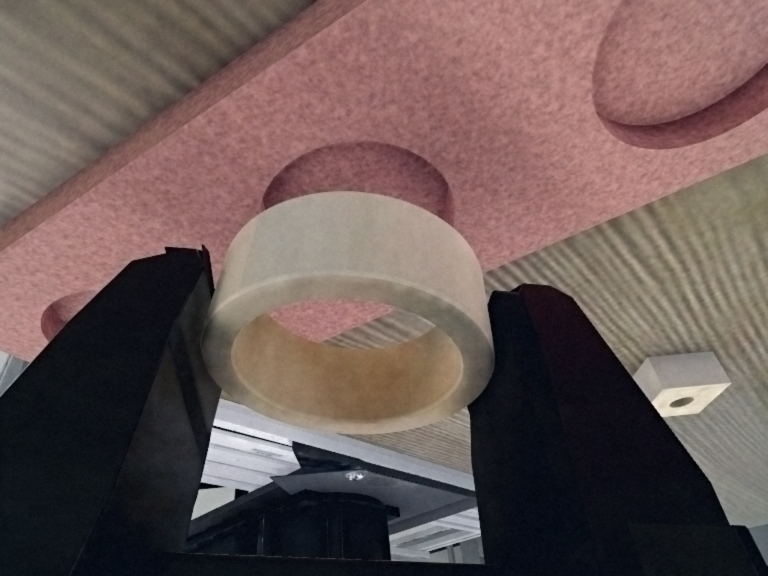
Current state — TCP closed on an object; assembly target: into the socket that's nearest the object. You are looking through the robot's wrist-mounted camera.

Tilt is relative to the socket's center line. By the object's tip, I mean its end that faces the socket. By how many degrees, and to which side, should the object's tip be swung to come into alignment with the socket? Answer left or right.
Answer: 6 degrees, left
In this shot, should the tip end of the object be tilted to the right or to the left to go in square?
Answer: It should be tilted to the left.
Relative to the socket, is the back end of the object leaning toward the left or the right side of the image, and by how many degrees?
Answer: Toward the left side, 6 degrees
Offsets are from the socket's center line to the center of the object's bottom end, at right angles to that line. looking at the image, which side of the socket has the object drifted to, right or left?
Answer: left
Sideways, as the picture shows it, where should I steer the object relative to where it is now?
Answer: Further right
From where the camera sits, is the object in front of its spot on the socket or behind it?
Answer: in front
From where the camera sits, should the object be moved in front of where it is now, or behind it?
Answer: behind
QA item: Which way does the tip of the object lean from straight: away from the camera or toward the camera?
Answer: The tip leans 2° away from the camera.
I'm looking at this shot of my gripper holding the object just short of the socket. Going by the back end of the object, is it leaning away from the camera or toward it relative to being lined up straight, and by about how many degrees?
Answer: Toward the camera, 2°
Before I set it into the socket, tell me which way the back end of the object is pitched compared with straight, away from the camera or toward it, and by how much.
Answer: Toward the camera by 2°
